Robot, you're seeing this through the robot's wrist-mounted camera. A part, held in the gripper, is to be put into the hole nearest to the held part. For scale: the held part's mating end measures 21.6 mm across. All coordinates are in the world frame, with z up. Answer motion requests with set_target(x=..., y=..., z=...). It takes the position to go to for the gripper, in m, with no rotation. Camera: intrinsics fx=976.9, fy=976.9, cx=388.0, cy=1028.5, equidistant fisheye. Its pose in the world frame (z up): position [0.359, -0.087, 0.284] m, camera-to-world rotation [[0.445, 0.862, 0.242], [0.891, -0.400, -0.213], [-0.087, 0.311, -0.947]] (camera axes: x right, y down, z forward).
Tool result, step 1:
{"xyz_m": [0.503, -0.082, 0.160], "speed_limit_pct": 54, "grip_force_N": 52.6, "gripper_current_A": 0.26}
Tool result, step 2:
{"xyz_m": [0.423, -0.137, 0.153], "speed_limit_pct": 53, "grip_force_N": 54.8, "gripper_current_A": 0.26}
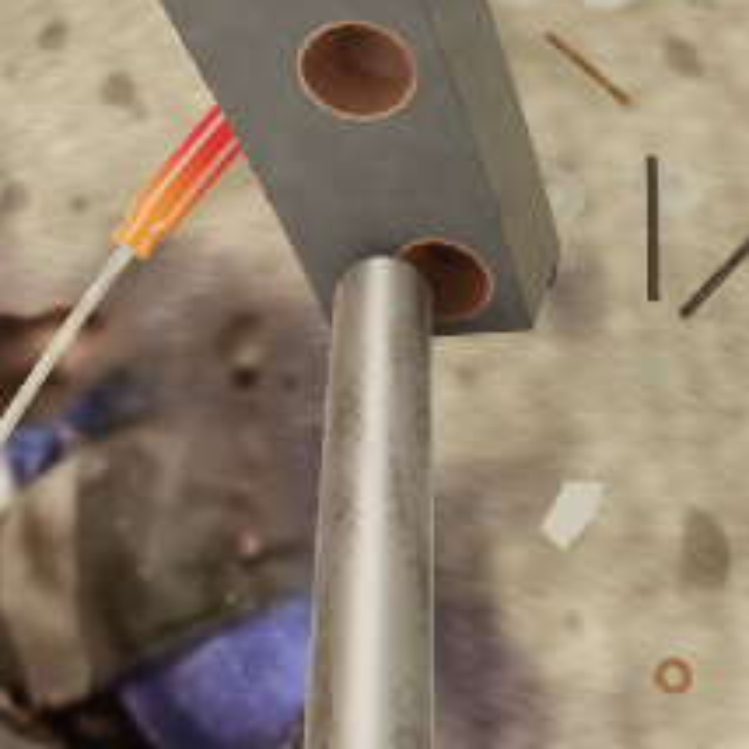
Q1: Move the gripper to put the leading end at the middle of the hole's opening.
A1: set_target(x=0.426, y=-0.124, z=0.152)
